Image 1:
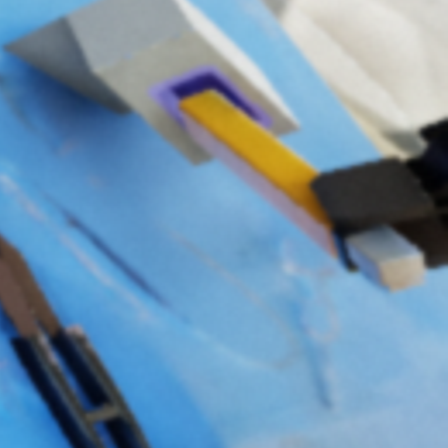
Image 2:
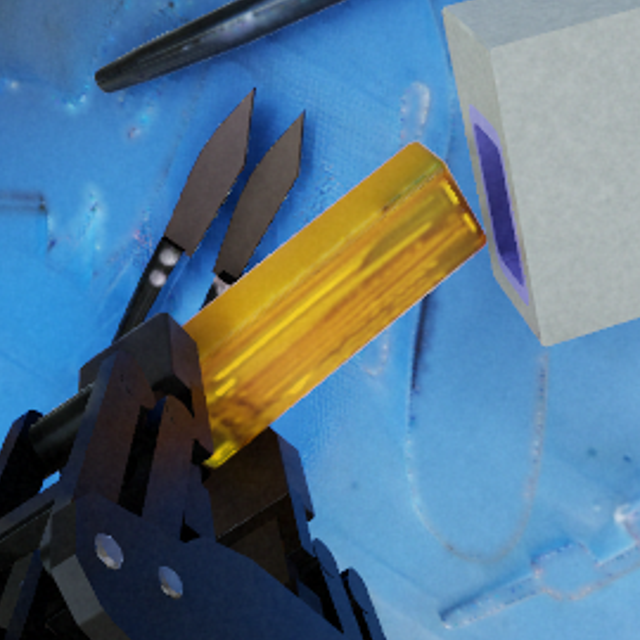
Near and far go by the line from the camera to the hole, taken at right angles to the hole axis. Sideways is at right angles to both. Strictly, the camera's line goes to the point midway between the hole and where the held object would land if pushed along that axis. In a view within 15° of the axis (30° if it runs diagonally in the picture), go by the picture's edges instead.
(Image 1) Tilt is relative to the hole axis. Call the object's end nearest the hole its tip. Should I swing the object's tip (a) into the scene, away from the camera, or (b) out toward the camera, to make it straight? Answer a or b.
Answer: a
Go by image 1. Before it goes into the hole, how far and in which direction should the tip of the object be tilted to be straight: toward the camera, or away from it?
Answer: 18° away from the camera
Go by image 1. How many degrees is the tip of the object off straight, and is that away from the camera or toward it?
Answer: 18°, toward the camera
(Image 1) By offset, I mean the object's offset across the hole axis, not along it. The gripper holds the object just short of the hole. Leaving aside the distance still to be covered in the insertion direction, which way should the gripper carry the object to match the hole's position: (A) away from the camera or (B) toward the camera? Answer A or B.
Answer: A
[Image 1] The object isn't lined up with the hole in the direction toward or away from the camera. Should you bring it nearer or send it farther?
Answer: Farther
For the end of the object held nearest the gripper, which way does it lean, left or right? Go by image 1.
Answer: right
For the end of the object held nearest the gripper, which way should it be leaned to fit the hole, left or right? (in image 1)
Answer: left
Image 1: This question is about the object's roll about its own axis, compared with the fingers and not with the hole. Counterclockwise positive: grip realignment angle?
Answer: +8°
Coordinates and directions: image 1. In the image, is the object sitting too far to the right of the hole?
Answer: No
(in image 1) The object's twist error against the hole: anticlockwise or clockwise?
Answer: The twist error is clockwise.
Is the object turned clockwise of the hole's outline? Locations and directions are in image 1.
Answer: Yes.
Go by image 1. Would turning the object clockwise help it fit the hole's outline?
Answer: No.
